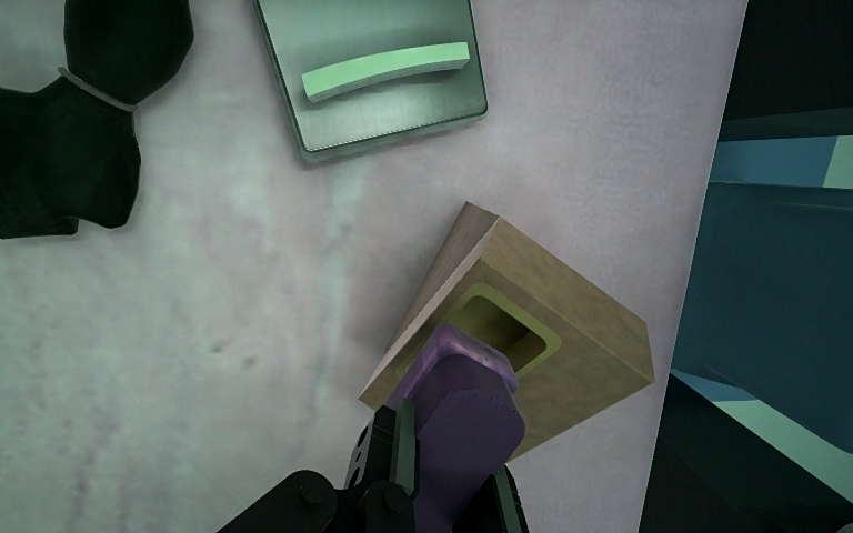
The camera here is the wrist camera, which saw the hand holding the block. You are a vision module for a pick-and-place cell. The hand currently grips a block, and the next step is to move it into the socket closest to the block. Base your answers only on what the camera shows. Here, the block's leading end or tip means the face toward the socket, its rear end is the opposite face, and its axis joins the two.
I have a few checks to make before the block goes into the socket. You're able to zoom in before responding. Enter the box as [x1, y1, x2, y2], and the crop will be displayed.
[330, 223, 640, 533]
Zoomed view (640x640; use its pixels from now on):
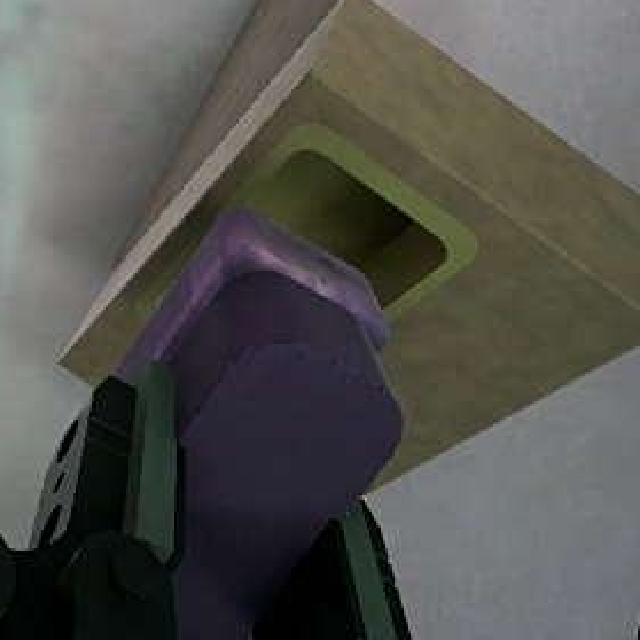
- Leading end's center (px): [212, 367]
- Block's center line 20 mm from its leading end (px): [220, 436]
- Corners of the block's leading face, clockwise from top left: [231, 194], [375, 277], [195, 522], [56, 454]
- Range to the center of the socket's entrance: 17.9 cm
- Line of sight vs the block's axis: 33 deg
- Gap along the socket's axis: 25 mm
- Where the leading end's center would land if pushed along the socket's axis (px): [251, 276]
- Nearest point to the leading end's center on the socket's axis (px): [251, 376]
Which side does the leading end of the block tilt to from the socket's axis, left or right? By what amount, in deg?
17 deg left
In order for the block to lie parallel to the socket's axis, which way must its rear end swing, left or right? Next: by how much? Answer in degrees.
17 deg left
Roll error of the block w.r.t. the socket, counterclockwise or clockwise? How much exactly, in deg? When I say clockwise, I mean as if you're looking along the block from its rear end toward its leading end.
1 deg counterclockwise
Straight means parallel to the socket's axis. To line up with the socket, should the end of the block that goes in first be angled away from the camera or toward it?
toward
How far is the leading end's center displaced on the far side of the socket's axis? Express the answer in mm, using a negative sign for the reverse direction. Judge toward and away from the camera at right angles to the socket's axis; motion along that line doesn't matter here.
2
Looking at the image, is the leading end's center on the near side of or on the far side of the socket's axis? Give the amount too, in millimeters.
2 mm to the far side
